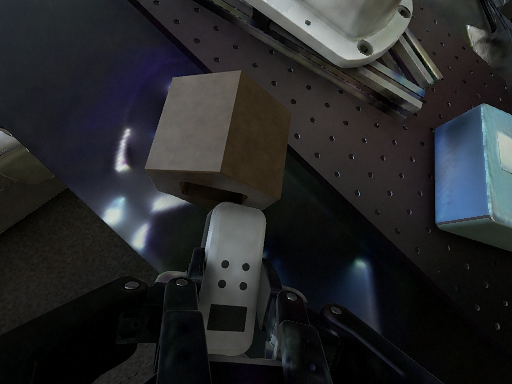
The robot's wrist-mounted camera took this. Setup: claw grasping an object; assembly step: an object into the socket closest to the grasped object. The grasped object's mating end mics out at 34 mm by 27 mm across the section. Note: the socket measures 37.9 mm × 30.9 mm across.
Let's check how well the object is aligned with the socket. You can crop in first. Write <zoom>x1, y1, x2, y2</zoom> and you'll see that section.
<zoom>110, 140, 350, 380</zoom>
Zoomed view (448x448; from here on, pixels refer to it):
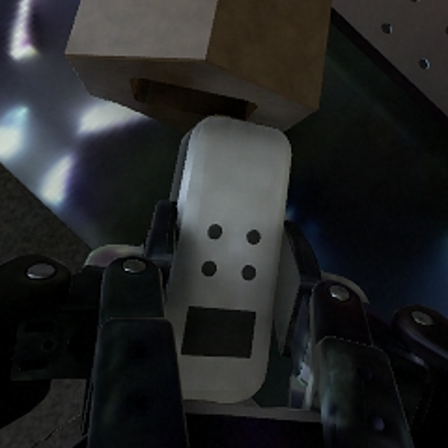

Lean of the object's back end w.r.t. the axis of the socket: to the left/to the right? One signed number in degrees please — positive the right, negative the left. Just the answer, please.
1

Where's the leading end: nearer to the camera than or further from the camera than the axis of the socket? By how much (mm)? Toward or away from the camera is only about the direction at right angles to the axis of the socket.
Hard to tell from this view: somewhere between 9.0 mm further and 19.0 mm further. I'd look again from closer, or from another side.

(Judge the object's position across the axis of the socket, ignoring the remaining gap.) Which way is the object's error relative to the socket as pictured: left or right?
Right

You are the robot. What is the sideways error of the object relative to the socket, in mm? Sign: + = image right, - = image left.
+16.2 mm

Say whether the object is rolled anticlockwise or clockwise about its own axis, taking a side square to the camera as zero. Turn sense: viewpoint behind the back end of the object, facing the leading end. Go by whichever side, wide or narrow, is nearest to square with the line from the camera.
clockwise

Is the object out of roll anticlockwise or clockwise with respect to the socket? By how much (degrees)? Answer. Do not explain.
8° clockwise

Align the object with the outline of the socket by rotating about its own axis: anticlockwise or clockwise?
anticlockwise

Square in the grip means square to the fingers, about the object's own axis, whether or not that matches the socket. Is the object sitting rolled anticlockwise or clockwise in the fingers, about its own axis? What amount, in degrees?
10° clockwise
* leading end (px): (238, 126)
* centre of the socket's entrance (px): (192, 102)
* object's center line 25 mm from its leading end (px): (227, 199)
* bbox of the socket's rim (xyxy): [128, 74, 261, 123]
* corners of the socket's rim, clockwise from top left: (128, 74), (261, 103), (242, 123), (134, 101)
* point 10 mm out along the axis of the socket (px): (186, 133)
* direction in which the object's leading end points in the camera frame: [0.13, -0.94, 0.31]
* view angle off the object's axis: 76°
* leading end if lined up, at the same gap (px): (191, 108)
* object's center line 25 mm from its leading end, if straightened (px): (225, 199)
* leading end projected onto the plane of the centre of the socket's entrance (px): (239, 120)
